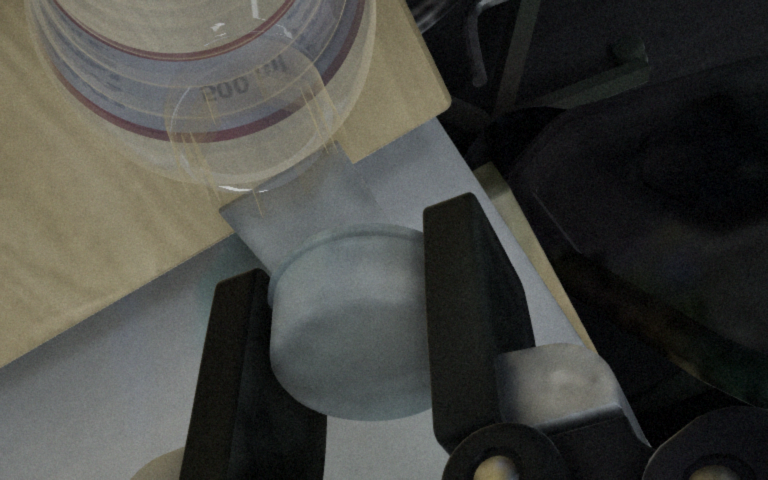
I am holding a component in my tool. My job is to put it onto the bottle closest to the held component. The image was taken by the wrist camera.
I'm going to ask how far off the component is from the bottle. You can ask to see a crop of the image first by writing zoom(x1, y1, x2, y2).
zoom(130, 0, 530, 400)
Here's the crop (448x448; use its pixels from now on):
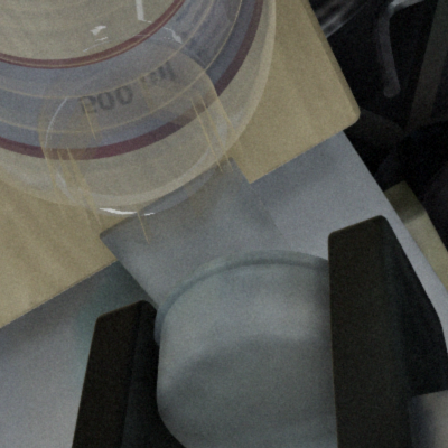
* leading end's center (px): (270, 333)
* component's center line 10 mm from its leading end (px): (270, 395)
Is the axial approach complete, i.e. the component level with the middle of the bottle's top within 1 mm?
no
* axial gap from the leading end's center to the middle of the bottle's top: 21.1 mm
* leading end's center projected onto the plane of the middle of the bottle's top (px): (225, 230)
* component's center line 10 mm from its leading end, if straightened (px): (296, 391)
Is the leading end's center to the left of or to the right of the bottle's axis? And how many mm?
right, 6.5 mm
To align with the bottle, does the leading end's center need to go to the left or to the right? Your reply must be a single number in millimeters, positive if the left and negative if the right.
6.5
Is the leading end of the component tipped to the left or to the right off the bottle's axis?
right
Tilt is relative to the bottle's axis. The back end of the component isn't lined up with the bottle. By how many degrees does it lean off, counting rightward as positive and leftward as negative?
-18°
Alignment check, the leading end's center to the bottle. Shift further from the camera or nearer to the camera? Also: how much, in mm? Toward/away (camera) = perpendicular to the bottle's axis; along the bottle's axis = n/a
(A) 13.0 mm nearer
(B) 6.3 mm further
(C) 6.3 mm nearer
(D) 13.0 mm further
A
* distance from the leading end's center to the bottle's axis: 14.6 mm
